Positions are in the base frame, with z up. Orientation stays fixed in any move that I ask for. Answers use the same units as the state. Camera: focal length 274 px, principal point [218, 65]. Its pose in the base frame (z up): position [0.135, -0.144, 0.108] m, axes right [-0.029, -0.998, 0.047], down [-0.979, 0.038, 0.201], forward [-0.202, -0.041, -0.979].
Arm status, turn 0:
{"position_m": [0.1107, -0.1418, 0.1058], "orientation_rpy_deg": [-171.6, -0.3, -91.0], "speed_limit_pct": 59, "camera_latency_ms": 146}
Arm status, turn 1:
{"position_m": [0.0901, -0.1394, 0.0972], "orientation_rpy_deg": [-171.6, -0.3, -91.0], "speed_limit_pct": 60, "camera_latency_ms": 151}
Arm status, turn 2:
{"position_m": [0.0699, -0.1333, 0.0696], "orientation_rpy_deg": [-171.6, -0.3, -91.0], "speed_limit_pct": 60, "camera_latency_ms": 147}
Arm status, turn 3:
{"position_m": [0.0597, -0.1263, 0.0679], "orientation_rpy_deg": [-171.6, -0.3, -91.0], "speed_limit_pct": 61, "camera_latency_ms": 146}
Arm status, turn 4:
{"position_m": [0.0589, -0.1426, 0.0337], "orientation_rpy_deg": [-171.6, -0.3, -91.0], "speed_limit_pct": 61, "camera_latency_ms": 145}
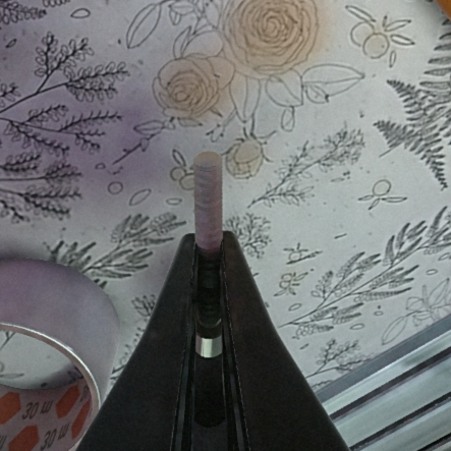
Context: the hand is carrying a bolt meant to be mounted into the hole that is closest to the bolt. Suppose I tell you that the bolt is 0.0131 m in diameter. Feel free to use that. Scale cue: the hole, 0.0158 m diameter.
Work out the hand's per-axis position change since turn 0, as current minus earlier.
[-0.0518, -0.0008, -0.0721]
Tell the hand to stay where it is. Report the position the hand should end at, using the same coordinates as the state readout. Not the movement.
[0.0589, -0.1426, 0.0337]
